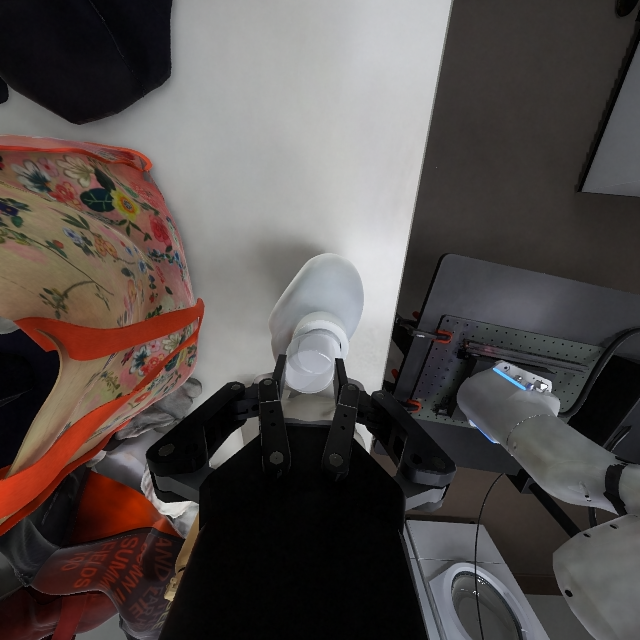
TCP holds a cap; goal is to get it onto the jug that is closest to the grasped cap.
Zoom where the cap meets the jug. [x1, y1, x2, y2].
[240, 290, 360, 410]
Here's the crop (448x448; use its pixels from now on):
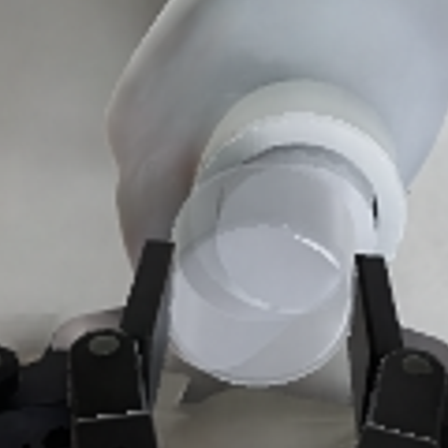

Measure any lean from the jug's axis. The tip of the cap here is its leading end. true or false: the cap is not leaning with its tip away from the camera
true

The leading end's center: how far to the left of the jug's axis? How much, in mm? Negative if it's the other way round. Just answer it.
7.8

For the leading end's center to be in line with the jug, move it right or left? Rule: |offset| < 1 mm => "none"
right

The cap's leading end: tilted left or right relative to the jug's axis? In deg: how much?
0 deg
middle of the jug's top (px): [296, 239]
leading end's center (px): [264, 245]
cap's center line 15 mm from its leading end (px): [262, 279]
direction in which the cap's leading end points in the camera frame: [-0.01, -0.39, 0.92]
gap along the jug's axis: 3.3 mm
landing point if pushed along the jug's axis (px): [264, 239]
